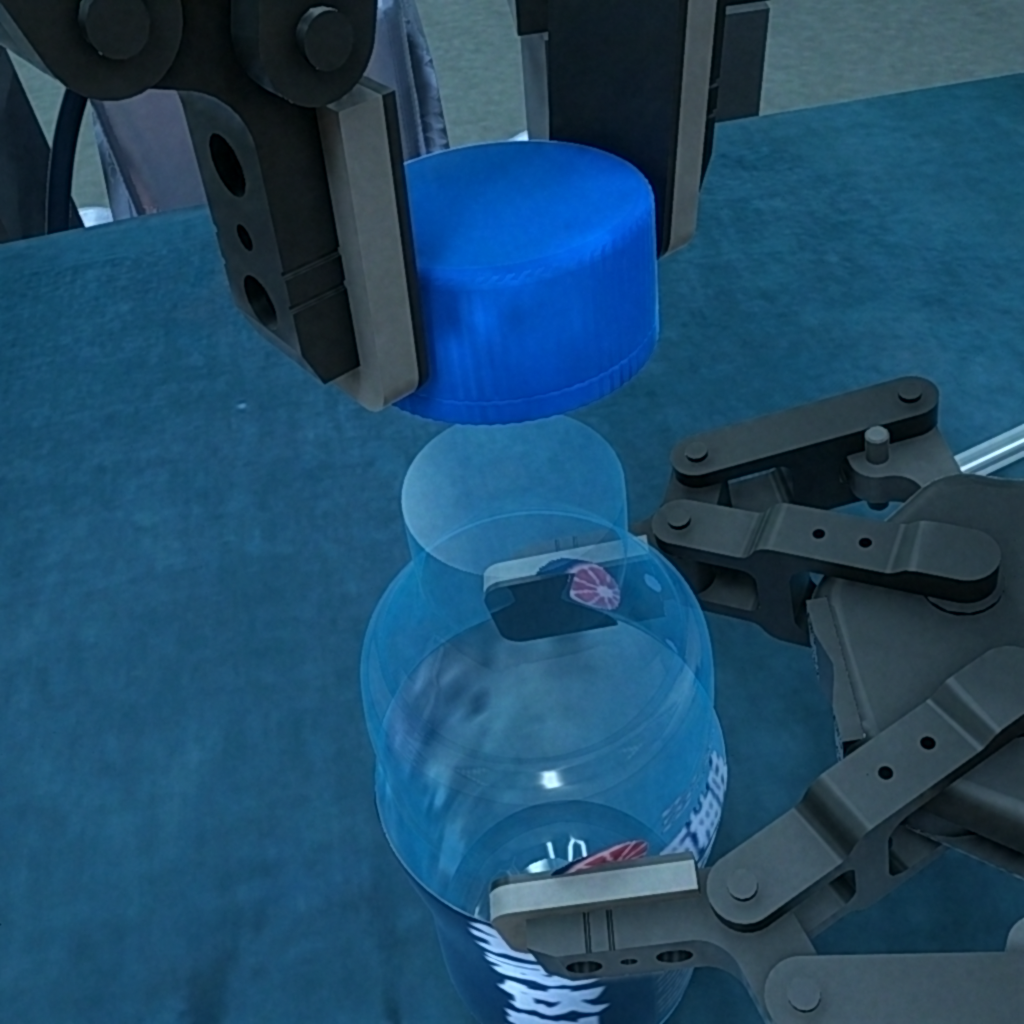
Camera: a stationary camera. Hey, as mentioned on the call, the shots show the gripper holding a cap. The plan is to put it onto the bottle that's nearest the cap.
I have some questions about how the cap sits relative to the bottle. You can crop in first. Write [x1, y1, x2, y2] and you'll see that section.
[160, 60, 750, 650]
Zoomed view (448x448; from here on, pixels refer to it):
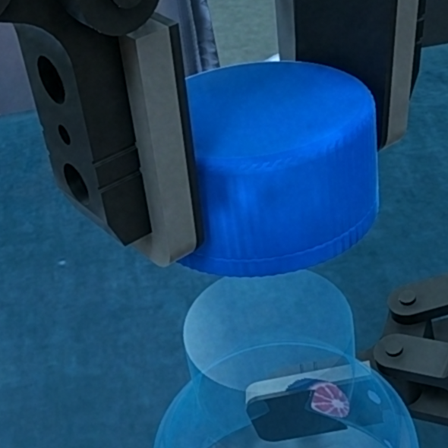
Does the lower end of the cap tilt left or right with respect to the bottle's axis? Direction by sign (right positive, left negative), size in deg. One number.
1
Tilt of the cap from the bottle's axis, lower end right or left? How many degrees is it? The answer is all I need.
Right, 1°
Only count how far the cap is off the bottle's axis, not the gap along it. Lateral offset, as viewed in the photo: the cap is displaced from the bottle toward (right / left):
Right
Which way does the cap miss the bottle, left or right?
right
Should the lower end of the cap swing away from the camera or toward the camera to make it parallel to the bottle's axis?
Away
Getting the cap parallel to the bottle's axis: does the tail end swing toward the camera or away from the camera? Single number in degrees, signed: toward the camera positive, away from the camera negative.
10
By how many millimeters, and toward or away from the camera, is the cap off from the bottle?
5 mm away from the camera.
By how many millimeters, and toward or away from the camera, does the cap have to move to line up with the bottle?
5 mm toward the camera.
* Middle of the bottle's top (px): (267, 324)
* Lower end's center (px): (263, 212)
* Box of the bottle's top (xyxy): [184, 264, 352, 391]
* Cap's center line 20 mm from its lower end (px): (250, 106)
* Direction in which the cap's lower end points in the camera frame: [0.11, 0.77, 0.63]
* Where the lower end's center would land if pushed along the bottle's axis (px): (273, 305)
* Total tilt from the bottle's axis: 10°
